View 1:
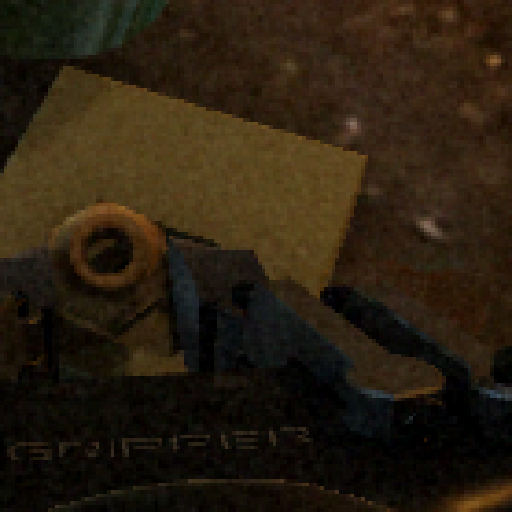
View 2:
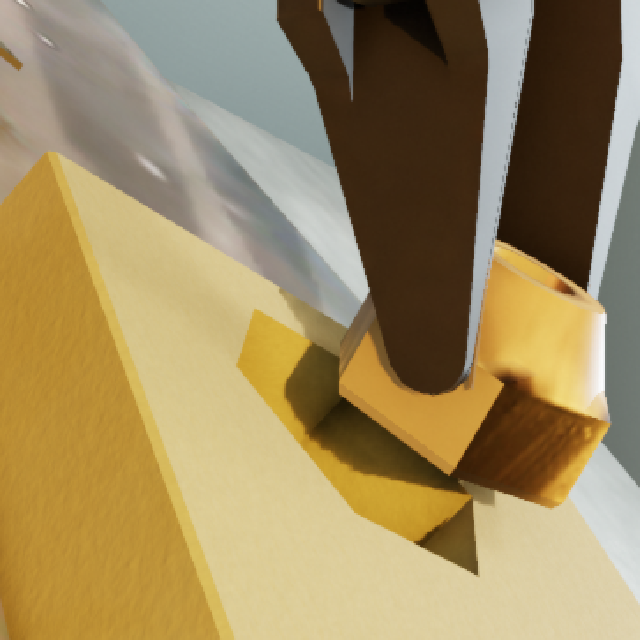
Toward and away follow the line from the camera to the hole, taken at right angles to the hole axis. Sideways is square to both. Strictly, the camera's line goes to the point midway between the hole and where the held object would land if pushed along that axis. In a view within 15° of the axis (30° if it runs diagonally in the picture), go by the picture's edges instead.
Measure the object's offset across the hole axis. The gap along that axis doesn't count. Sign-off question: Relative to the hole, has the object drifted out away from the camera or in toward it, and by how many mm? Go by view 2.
Out away from the camera, 9.3 mm
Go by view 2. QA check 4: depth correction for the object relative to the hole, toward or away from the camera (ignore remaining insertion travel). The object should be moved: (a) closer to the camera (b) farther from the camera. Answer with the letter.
a
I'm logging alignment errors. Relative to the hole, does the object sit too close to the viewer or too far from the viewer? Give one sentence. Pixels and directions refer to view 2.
It sits too far from the viewer.
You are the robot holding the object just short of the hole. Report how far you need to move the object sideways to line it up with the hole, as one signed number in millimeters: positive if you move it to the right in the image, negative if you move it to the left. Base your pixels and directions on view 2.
-5.0 mm
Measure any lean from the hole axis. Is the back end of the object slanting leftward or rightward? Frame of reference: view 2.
It slants leftward.
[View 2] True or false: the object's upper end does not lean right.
true
